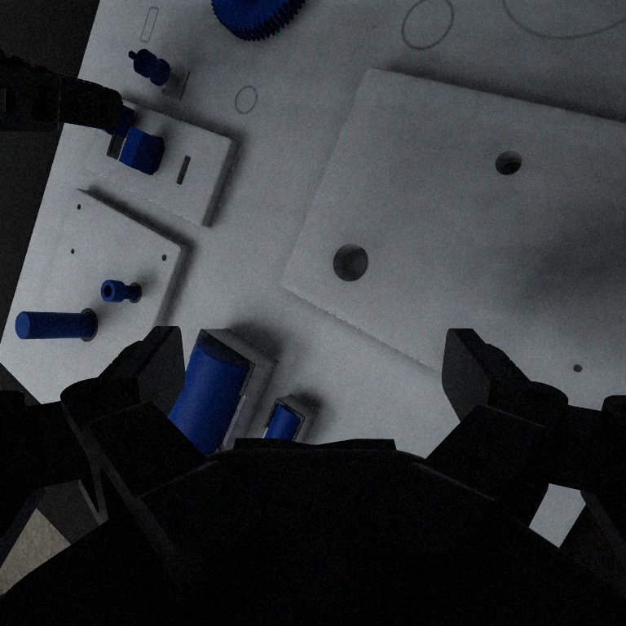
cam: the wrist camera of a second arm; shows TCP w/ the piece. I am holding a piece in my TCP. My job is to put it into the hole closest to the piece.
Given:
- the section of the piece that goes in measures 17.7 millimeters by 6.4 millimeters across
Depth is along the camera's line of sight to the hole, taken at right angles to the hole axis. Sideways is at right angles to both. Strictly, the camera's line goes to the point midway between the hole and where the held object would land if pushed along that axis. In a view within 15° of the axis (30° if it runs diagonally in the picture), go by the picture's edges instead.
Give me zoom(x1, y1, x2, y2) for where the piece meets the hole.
zoom(80, 60, 200, 180)
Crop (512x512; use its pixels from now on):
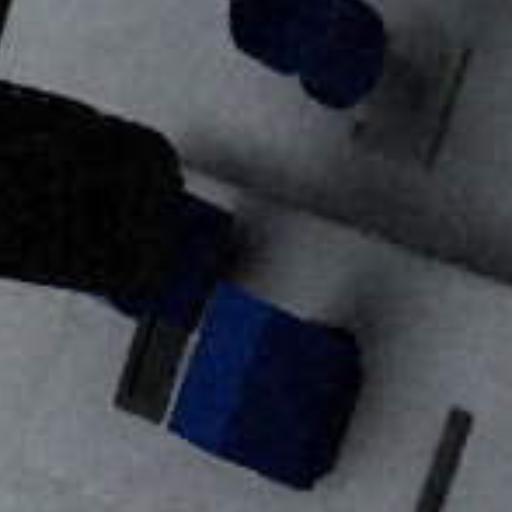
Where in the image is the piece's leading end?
(202, 269)
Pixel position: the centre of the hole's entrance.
(160, 338)
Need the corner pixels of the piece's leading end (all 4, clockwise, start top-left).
(209, 203), (235, 214), (195, 334), (170, 322)
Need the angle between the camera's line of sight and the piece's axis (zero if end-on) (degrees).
57
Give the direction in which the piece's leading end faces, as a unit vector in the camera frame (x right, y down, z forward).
[0.51, 0.03, 0.86]
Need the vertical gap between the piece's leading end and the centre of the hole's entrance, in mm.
2
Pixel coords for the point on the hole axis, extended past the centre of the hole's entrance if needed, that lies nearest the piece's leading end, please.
(145, 332)
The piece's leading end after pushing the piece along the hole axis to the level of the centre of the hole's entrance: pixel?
(216, 276)
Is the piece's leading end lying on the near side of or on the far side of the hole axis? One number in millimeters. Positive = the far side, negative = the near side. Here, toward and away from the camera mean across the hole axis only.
-8
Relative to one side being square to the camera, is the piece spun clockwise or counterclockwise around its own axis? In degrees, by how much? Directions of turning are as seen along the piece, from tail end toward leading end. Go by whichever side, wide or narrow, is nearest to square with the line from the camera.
0°
